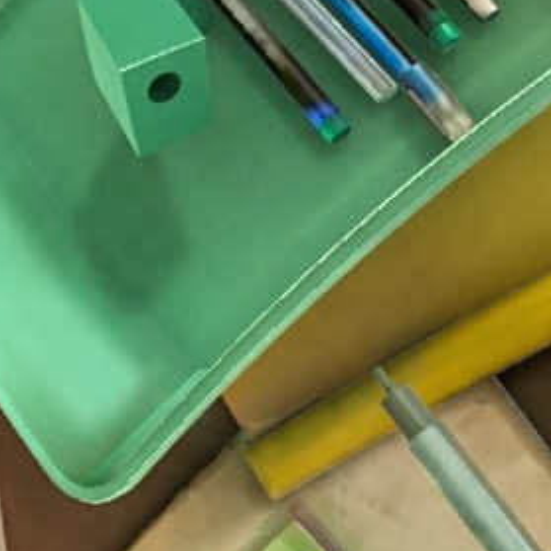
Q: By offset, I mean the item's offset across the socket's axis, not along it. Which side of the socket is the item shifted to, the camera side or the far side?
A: The far side, 8 mm.
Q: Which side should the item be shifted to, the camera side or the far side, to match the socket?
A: The camera side, 8 mm.
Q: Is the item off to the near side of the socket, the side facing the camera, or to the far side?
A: far
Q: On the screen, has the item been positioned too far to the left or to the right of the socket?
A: It has been positioned too far to the right.
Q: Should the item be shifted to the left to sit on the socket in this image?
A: Yes
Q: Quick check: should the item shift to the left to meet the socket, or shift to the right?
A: It should shift to the left.
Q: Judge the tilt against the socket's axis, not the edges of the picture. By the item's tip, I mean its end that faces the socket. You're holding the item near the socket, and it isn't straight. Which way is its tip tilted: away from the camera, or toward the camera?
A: toward
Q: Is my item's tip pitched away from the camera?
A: No.
